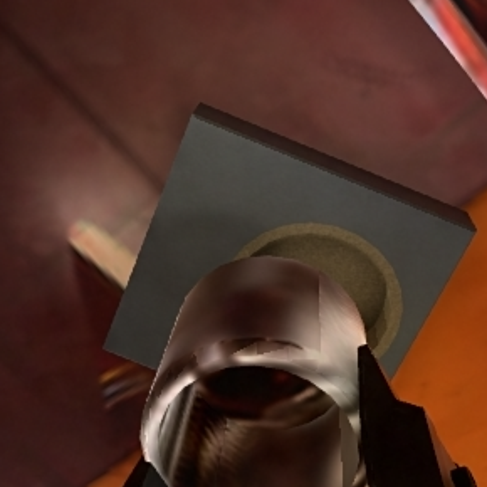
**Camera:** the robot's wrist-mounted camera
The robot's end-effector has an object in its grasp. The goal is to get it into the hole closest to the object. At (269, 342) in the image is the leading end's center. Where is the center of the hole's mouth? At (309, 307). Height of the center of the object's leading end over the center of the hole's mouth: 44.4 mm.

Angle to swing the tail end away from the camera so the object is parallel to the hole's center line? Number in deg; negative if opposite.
-0.1
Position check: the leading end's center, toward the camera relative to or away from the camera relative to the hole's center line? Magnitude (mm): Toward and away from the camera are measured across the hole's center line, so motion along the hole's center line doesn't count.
toward, 11.9 mm
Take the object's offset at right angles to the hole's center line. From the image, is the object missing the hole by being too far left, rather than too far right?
Yes
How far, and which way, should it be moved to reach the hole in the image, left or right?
11.6 mm right
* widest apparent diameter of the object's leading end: 191 px
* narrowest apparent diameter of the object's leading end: 164 px
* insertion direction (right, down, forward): [0.11, -0.33, 0.94]
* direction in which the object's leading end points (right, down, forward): [0.12, -0.33, 0.93]
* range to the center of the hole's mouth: 24.9 cm
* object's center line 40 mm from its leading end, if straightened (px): (259, 434)
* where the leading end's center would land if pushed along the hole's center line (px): (276, 273)
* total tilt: 0.7°
